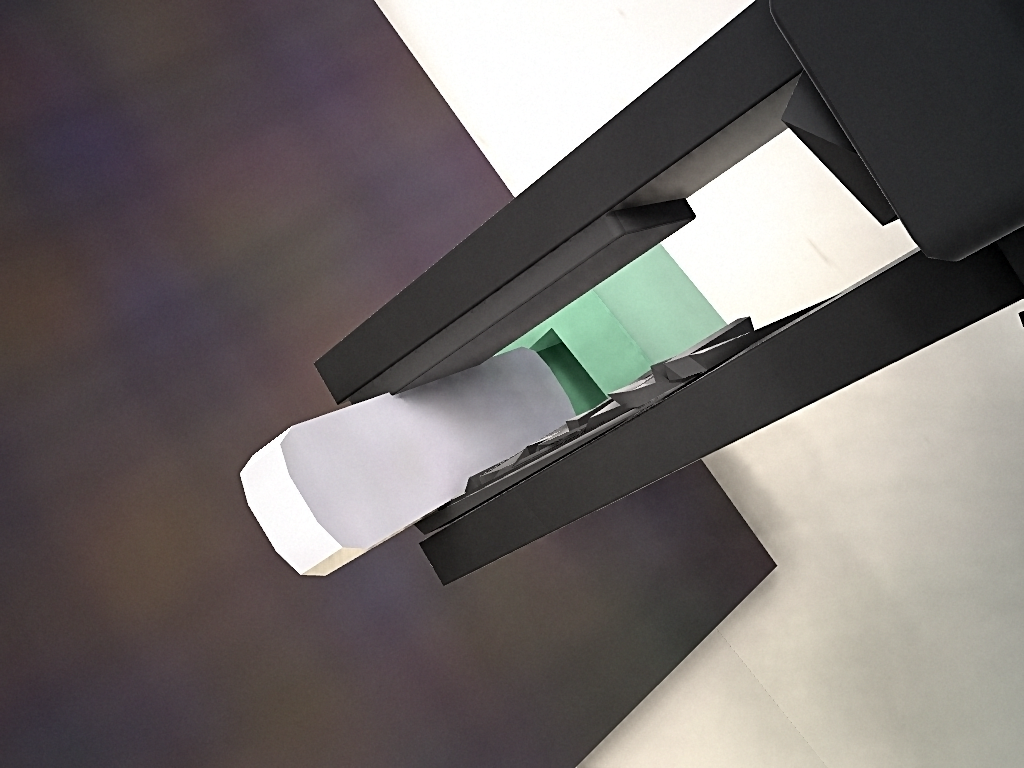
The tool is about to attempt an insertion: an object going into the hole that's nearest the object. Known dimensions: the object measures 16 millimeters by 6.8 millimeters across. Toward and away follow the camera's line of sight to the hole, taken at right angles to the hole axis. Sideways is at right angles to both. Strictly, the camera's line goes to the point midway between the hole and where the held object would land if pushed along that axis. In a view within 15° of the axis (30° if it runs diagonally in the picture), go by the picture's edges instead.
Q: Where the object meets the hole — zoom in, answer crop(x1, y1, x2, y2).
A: crop(320, 180, 730, 590)
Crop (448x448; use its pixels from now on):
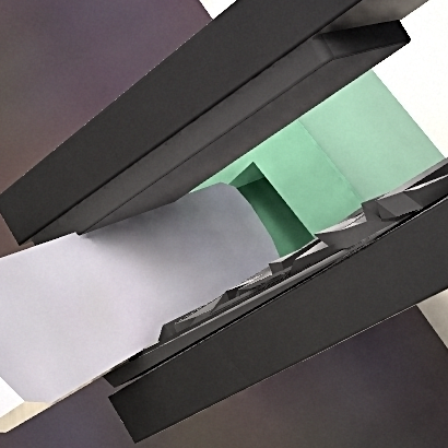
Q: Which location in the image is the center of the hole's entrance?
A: (269, 223)
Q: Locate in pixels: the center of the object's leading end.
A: (244, 232)
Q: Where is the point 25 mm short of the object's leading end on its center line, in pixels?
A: (175, 263)
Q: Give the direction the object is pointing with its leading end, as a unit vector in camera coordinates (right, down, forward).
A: [0.40, -0.17, 0.90]
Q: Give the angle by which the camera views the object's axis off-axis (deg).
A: 24.5
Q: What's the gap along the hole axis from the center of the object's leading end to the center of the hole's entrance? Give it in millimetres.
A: 8 mm
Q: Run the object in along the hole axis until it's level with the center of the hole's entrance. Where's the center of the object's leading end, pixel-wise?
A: (265, 222)
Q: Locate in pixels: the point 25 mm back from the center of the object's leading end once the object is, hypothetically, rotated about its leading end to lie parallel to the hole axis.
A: (169, 267)
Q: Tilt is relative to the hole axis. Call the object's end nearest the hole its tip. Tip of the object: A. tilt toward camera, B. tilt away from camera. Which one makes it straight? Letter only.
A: A
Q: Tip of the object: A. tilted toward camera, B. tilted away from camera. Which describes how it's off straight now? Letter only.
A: B
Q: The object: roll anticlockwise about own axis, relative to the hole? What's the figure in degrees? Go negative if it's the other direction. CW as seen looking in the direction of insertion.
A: -6.7
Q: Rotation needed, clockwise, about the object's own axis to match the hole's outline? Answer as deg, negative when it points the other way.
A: -6.7
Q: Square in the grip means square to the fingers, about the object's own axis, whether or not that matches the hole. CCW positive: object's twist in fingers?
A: +1.6°
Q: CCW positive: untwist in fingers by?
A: -1.6°
